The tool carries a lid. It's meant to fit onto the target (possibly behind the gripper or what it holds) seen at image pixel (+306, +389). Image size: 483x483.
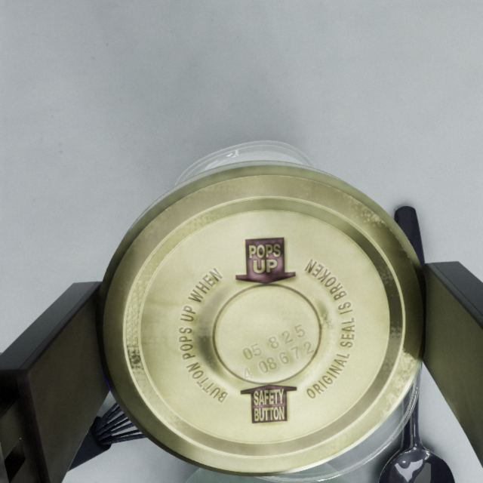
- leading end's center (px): (261, 316)
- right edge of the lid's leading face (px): (410, 273)
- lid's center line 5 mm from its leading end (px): (263, 326)
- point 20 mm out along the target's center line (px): (324, 445)
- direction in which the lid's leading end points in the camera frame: [-0.06, -0.25, 0.97]
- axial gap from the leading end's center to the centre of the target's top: 8 mm
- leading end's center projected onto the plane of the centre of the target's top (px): (257, 301)
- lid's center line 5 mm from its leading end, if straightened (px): (263, 327)

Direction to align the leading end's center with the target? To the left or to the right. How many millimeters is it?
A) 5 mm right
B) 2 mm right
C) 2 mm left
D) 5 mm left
A

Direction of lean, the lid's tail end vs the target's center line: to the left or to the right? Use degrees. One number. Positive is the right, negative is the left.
1

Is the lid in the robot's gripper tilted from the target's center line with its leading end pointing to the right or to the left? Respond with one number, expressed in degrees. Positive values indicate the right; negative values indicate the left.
-1

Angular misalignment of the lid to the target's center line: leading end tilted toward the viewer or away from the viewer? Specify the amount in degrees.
away, 3 degrees

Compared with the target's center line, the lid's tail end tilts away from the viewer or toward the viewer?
toward

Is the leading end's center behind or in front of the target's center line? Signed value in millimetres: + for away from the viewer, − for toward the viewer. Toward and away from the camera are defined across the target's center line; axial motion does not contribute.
-26

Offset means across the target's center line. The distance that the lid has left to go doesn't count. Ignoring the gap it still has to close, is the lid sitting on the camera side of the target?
Yes
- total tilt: 3 degrees
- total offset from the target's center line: 27 mm
